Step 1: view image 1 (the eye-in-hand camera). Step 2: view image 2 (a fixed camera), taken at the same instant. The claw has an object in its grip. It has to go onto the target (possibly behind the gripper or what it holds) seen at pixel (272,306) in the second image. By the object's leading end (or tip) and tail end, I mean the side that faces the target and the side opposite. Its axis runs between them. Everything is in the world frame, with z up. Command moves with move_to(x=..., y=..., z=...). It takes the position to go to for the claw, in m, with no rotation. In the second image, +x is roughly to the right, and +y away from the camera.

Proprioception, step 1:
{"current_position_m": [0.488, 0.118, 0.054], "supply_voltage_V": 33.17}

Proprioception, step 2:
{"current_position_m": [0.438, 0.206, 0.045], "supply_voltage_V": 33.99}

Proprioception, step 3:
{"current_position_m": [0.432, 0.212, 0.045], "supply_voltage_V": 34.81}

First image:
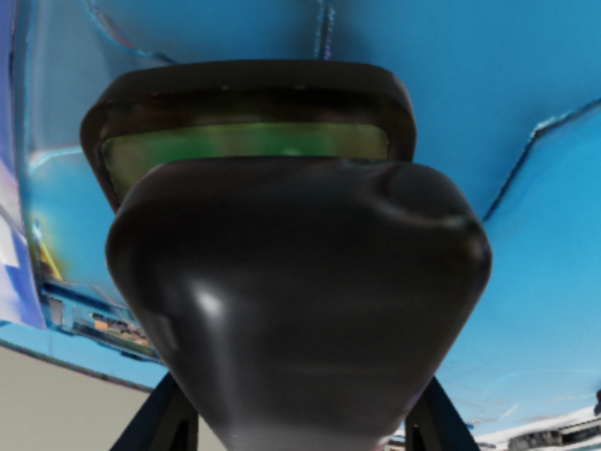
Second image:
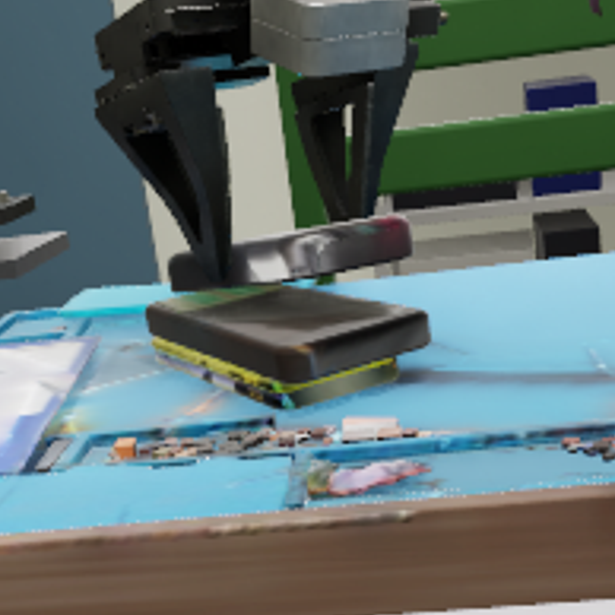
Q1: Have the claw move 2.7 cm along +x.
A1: move_to(x=0.459, y=0.212, z=0.045)
